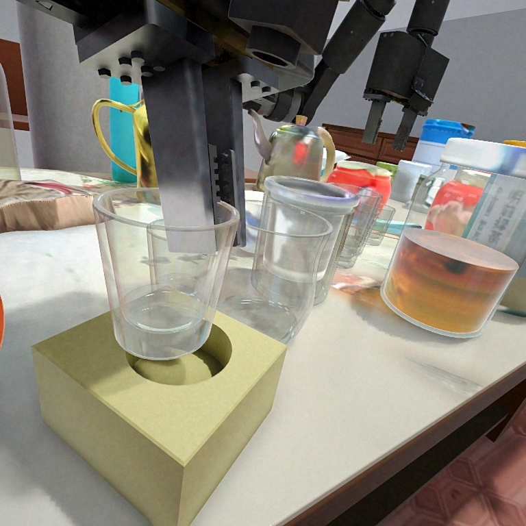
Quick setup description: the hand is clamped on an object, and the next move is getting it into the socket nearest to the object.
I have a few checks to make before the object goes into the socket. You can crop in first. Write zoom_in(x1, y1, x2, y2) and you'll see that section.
zoom_in(0, 170, 290, 460)
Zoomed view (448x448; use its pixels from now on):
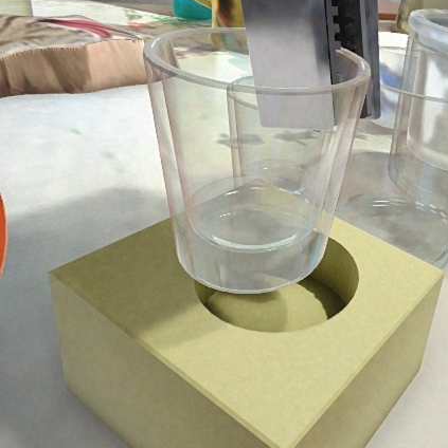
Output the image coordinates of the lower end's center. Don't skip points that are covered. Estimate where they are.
(254, 247)
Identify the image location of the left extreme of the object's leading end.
(178, 246)
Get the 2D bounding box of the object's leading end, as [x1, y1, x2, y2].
[178, 209, 323, 296]
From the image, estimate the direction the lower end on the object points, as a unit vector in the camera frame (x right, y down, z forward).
[-0.17, 0.90, 0.40]
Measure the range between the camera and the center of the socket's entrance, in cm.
13.9 cm
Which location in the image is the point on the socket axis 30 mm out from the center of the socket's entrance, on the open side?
(288, 173)
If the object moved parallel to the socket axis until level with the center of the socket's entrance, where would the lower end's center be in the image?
(253, 257)
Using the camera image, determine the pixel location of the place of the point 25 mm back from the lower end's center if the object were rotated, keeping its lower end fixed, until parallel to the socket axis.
(258, 167)
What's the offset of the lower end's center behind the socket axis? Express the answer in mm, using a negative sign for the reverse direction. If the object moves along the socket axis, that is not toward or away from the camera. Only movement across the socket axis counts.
5.5
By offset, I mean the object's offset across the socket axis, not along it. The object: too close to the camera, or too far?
Too far
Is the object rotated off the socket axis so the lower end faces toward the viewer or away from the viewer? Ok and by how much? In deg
0°
